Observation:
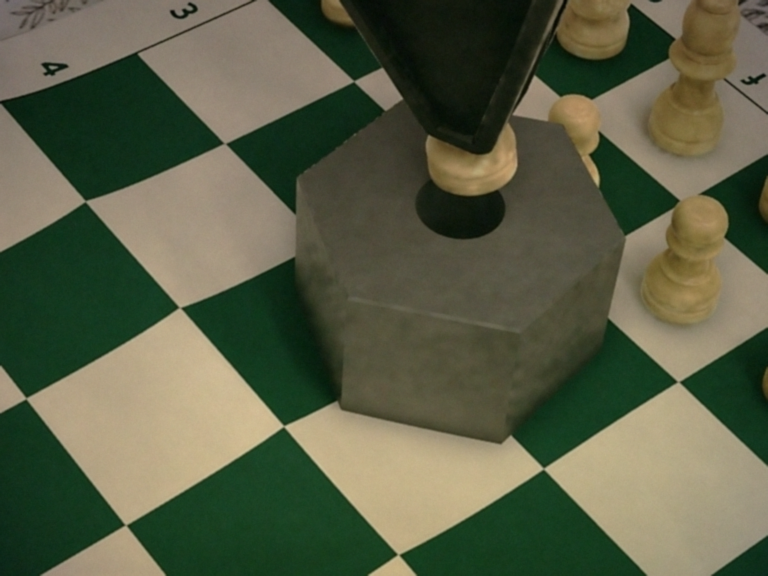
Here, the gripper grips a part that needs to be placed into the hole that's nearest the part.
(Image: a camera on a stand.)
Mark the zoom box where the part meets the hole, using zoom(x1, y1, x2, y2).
zoom(390, 90, 560, 260)
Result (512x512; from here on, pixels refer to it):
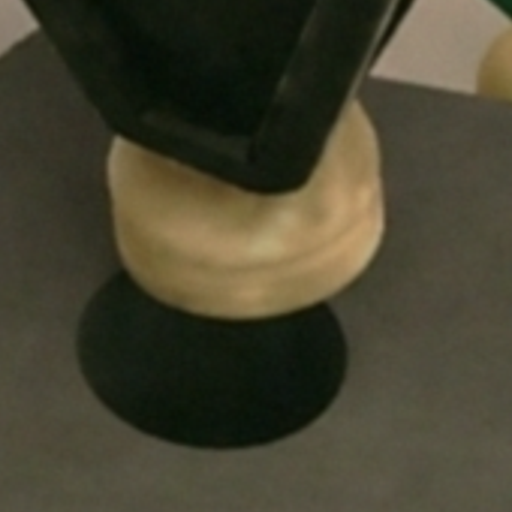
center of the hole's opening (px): (211, 348)
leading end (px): (249, 230)
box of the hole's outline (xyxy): [76, 250, 347, 449]
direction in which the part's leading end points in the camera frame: [0.11, 0.68, 0.72]
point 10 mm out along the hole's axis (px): (224, 241)
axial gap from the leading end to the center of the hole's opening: 12 mm
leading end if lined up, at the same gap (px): (227, 218)
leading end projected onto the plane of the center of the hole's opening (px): (233, 360)
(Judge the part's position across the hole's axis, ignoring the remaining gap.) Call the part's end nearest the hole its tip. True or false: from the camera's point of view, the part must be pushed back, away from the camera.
True
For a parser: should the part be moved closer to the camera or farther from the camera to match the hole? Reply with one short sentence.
It should be moved farther from the camera.
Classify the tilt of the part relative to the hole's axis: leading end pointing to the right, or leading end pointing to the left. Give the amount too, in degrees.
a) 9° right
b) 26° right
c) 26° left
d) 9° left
a
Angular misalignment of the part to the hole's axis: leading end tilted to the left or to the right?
right
